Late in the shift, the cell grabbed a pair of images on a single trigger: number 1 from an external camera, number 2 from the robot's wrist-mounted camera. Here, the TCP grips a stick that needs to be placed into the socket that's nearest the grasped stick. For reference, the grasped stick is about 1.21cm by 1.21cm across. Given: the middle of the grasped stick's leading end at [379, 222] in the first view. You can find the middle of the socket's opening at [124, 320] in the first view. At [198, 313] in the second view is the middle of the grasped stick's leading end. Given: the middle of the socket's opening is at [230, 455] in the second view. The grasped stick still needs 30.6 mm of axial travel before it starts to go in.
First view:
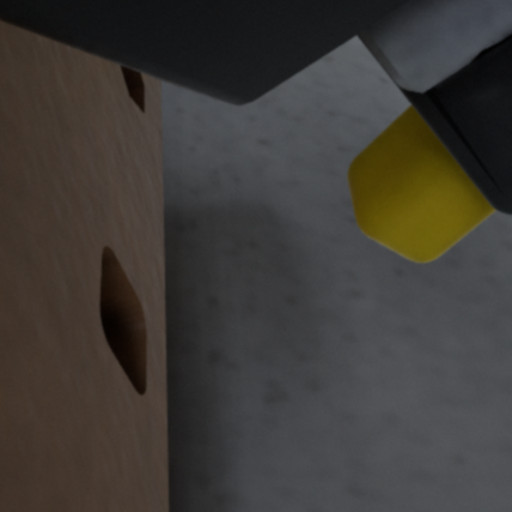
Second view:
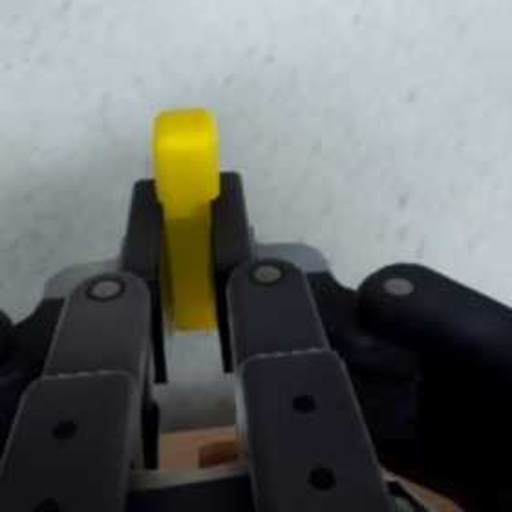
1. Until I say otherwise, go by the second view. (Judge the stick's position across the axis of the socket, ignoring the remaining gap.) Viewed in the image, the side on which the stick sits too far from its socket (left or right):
Left
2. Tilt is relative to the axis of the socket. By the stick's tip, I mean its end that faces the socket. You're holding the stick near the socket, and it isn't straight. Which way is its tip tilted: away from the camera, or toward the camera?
away
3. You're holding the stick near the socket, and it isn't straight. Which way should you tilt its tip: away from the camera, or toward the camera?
toward
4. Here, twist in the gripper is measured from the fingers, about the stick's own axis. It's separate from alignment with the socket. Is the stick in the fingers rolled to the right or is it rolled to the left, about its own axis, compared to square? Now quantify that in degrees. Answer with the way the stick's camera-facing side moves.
right, 0.2°
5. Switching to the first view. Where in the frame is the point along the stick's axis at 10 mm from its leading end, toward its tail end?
[442, 166]
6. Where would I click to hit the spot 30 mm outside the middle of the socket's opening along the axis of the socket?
[382, 256]
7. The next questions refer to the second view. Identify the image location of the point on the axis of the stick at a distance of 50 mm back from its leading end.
[184, 133]
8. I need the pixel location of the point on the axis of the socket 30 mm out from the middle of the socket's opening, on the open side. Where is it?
[220, 313]
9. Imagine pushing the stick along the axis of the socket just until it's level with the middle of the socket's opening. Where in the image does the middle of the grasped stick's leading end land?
[207, 458]
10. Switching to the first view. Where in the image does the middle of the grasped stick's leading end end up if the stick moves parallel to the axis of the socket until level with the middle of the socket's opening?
[124, 286]
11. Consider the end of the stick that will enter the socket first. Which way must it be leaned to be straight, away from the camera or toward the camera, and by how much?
Toward the camera, 27.9°
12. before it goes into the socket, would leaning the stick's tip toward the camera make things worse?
no
